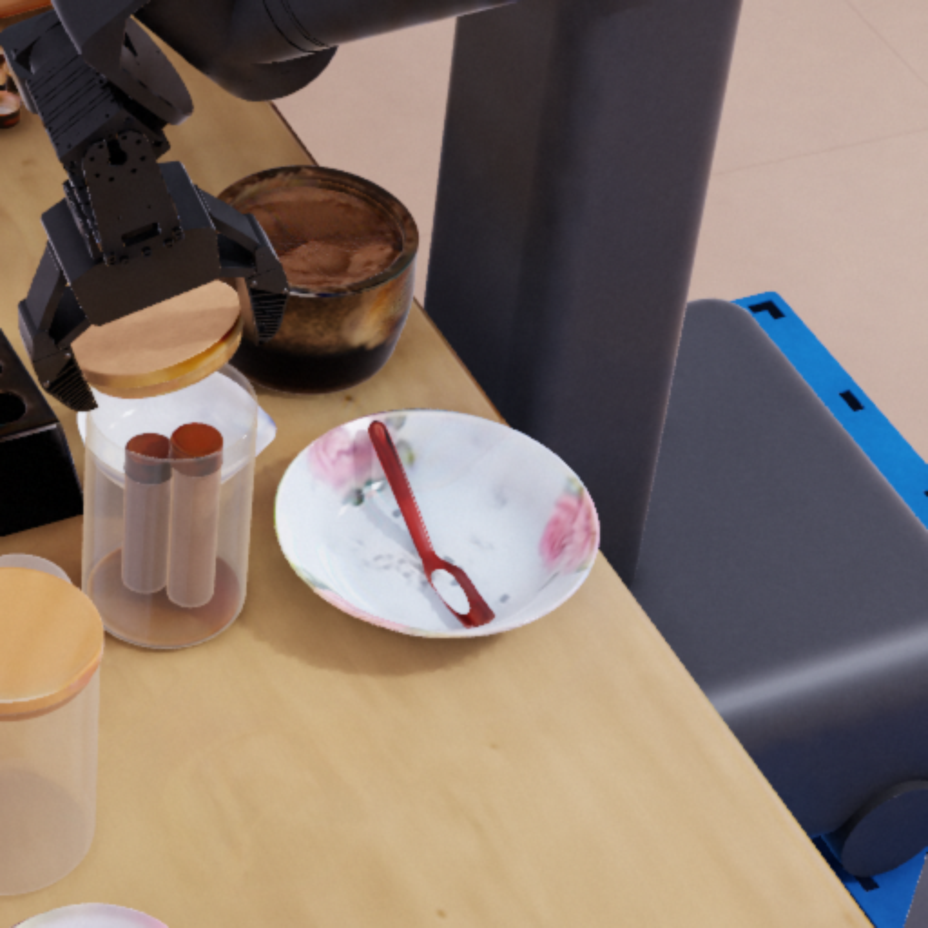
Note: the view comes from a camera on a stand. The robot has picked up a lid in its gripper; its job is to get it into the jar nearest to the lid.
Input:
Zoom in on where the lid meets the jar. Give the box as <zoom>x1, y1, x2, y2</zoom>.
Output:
<zoom>40, 160, 380, 500</zoom>
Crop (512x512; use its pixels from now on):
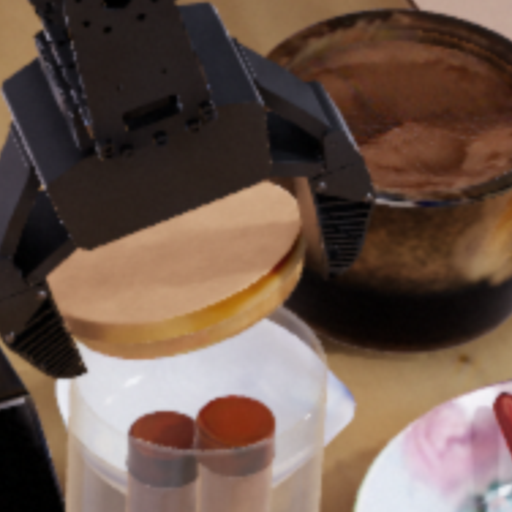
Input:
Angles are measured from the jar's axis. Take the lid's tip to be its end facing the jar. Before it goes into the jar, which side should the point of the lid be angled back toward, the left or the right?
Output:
It should be angled back toward the left.
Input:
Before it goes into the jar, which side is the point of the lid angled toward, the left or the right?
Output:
It's angled toward the right.
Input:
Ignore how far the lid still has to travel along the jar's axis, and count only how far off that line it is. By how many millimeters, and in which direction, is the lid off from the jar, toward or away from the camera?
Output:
10.9 mm away from the camera
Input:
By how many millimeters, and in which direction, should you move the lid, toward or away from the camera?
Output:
10.9 mm toward the camera
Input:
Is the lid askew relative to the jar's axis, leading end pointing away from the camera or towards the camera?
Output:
towards
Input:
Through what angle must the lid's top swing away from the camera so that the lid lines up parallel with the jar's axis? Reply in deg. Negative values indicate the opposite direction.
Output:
-9
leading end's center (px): (187, 292)
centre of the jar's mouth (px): (199, 367)
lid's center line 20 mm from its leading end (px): (172, 248)
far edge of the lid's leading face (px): (195, 230)
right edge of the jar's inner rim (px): (325, 373)
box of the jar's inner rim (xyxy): [73, 286, 324, 451]
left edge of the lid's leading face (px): (71, 319)
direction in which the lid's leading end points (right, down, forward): [0.23, 0.81, 0.54]
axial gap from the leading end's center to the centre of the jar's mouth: 27.6 mm
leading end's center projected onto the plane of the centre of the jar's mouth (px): (184, 347)
